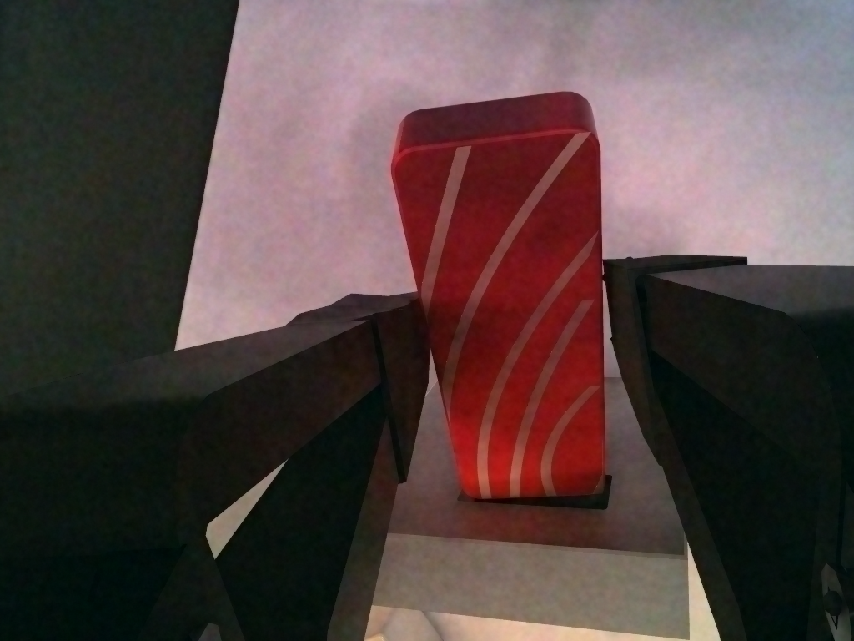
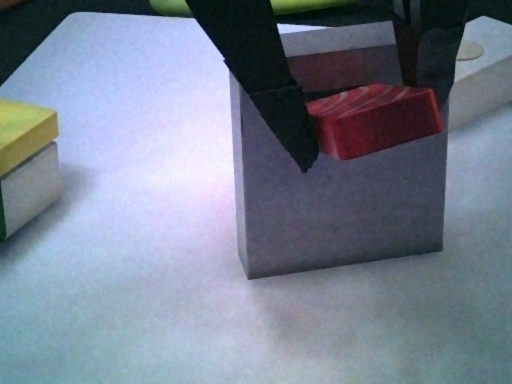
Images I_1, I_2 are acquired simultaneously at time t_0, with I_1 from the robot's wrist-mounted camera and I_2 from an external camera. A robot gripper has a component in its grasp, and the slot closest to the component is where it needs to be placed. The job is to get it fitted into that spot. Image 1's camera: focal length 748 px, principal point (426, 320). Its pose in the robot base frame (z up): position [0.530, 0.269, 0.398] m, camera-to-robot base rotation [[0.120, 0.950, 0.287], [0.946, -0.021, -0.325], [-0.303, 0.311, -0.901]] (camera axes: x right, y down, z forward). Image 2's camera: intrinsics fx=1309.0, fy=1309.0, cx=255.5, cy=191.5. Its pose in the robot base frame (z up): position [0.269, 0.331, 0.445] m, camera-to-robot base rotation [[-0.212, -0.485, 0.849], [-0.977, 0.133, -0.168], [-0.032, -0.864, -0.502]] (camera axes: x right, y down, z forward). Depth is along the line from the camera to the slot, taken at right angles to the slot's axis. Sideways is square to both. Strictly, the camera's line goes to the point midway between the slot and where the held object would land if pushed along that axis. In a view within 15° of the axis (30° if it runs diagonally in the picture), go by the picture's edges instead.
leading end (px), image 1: (533, 475)
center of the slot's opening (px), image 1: (534, 487)
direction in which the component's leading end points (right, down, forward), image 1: [0.16, 0.74, 0.65]
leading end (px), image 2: (334, 113)
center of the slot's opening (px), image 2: (332, 108)
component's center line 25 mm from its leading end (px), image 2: (350, 116)
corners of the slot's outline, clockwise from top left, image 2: (285, 94), (378, 83), (378, 121), (286, 133)
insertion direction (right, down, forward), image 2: [-0.21, -0.48, 0.85]
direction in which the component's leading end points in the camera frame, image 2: [-0.11, -0.10, 0.99]
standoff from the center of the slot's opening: 2.4 mm
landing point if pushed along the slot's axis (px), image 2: (332, 109)
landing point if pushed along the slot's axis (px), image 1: (534, 486)
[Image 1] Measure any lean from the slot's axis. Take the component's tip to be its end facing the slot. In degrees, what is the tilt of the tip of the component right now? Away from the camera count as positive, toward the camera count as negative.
+24°
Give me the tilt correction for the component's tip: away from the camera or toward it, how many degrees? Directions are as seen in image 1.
Toward the camera, 24°
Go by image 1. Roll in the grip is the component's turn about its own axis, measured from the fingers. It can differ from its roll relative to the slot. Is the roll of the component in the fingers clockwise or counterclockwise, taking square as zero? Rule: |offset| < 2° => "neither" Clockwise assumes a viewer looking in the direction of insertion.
neither
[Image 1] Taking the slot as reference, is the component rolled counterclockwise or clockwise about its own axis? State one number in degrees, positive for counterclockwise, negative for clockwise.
10
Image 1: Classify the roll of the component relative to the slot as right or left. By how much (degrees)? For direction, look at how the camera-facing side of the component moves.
10° right
